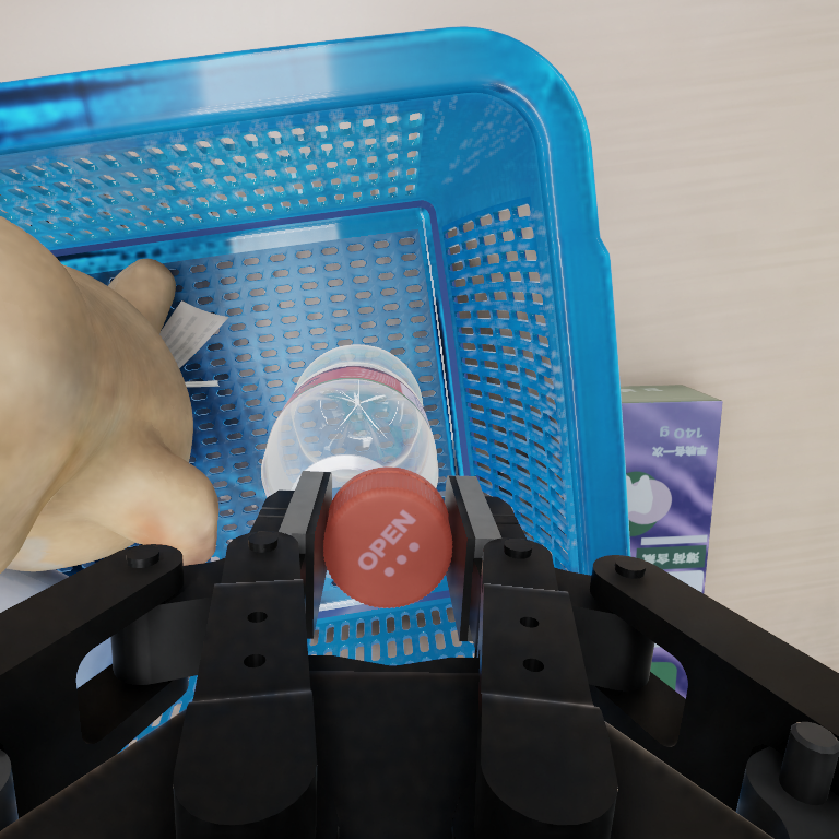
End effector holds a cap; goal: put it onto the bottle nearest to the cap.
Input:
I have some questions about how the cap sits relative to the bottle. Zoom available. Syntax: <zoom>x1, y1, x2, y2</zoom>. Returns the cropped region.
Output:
<zoom>220, 350, 560, 690</zoom>
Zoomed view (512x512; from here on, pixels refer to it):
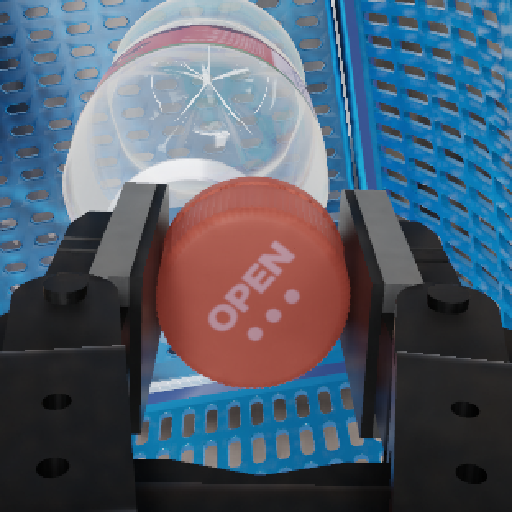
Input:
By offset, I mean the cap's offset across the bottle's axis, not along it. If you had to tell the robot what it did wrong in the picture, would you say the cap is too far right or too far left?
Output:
I'd say it's too far right.
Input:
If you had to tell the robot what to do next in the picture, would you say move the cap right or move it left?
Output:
I'd say move it left.
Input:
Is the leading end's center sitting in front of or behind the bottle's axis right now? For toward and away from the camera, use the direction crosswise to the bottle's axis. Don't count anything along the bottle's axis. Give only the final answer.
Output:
in front
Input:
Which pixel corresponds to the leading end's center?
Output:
(253,264)
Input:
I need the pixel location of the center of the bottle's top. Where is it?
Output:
(190,244)
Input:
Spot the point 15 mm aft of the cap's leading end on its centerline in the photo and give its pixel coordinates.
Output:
(253,303)
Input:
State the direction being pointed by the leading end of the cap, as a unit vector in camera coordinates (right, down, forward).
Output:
[-0.05, -0.21, 0.98]
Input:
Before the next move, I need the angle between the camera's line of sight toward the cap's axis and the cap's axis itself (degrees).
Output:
22°
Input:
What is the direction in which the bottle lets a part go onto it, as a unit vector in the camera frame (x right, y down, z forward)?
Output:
[-0.07, -0.23, 0.97]
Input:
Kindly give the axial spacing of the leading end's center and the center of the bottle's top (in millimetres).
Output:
22.3 mm
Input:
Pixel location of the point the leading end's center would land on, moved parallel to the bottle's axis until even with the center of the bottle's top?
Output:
(250,215)
